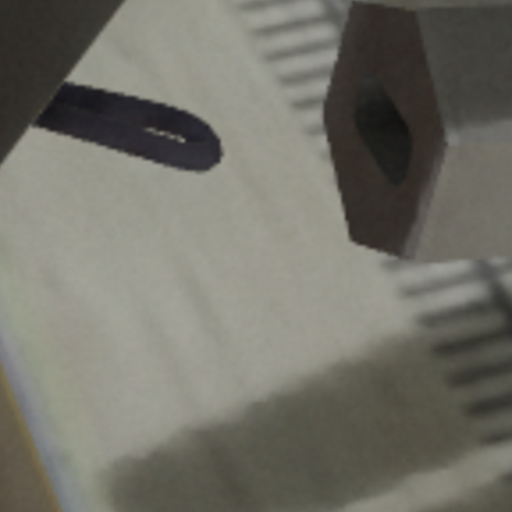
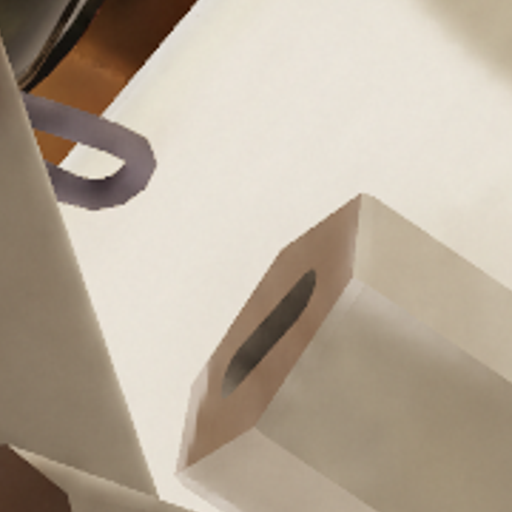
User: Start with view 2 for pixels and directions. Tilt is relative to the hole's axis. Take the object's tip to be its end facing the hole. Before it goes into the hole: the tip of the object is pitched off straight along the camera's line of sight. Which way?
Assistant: Away from the lens

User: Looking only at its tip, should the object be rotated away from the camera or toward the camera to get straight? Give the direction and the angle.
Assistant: Toward the camera, 18°

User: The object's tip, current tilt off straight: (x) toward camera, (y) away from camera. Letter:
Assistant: y

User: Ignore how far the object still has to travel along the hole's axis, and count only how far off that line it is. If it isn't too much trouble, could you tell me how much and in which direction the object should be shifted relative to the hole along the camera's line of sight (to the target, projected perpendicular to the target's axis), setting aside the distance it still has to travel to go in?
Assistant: 1.0 mm toward the camera

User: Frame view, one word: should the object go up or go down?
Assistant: down

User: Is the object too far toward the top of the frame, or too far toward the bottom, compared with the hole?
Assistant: Too far toward the top

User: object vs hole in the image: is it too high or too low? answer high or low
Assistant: high

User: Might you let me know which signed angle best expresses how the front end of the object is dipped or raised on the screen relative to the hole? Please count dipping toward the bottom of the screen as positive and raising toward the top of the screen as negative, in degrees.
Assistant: -11°

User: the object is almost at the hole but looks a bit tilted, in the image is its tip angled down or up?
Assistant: its tip is angled up.

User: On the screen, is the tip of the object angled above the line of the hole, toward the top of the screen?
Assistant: Yes
